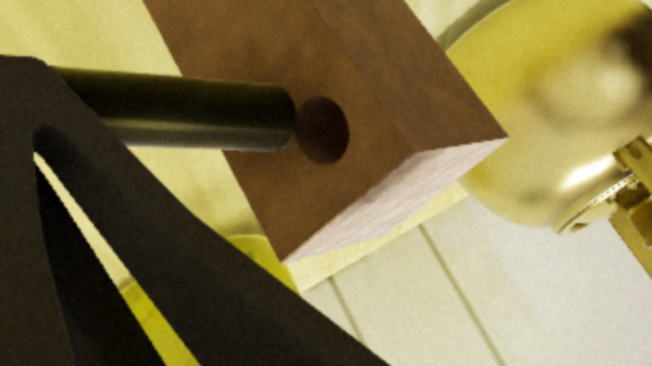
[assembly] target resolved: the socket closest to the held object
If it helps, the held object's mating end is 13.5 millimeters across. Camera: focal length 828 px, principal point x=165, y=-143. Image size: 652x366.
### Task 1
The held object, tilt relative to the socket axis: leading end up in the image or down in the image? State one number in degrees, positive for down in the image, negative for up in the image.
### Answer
4
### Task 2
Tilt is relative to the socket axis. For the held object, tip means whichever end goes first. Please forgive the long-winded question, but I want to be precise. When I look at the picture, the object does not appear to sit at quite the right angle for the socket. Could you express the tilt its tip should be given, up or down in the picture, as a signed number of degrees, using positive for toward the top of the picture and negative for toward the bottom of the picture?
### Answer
+4°
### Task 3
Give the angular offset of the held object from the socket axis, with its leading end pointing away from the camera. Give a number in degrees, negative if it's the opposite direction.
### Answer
0
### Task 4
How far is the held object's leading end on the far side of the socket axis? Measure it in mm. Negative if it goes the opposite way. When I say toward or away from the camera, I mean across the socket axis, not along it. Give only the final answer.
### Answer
3.7
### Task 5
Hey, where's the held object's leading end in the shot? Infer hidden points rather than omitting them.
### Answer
x=272, y=117
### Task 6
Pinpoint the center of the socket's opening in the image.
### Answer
x=321, y=130
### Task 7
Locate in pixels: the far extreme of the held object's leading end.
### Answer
x=248, y=119
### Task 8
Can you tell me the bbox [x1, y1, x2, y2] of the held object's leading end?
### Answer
[248, 83, 298, 151]
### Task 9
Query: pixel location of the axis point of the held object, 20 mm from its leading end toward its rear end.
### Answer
x=208, y=115
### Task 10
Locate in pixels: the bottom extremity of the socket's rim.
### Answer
x=326, y=165
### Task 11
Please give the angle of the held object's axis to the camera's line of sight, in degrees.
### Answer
39
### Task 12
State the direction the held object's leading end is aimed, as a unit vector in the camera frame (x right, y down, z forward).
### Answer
[0.72, 0.23, 0.66]
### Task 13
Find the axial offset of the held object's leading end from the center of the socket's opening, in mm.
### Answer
11.3
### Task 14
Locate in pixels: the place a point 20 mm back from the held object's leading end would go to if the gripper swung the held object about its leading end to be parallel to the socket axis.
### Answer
x=208, y=122
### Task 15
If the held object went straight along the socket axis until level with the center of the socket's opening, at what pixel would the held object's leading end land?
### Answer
x=304, y=114
